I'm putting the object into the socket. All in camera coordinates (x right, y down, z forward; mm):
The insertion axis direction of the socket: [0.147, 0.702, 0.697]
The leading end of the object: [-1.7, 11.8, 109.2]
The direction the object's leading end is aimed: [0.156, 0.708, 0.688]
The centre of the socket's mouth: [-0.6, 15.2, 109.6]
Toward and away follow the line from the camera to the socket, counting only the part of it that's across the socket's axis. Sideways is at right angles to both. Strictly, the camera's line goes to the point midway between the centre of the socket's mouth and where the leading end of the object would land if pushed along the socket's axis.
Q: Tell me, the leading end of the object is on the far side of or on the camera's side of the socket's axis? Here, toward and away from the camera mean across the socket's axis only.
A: Far side
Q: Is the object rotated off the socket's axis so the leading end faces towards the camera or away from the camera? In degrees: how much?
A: Towards, 1°
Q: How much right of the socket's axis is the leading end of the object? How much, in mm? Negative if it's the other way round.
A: -0.2
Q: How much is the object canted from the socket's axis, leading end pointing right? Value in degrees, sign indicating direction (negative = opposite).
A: 0
